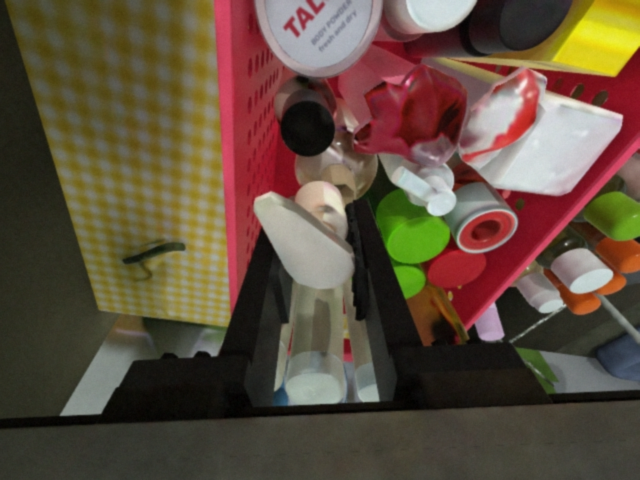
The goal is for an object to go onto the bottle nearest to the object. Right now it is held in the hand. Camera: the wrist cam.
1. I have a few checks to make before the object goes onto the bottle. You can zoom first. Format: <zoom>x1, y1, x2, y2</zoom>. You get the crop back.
<zoom>250, 130, 450, 330</zoom>
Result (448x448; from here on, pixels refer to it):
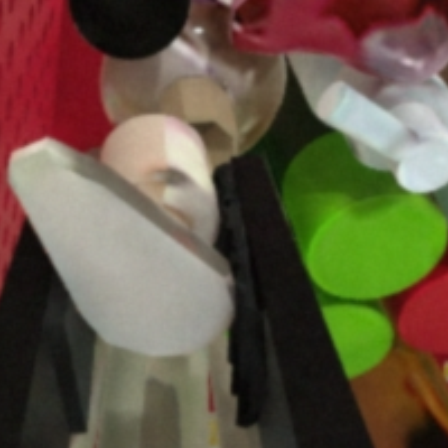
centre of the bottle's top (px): [200, 149]
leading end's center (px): [153, 161]
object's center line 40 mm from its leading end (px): [162, 288]
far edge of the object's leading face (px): [159, 203]
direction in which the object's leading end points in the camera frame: [-0.04, -0.66, 0.75]
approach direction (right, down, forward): [-0.04, -0.65, 0.76]
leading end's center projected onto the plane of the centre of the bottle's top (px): [151, 123]
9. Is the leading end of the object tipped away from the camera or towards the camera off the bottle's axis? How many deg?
0 degrees
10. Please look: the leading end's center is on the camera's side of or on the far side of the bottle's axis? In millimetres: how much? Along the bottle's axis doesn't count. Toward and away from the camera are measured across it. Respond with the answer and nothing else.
camera's side, 9.1 mm
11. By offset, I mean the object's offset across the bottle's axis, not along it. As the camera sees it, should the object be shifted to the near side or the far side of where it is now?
the far side
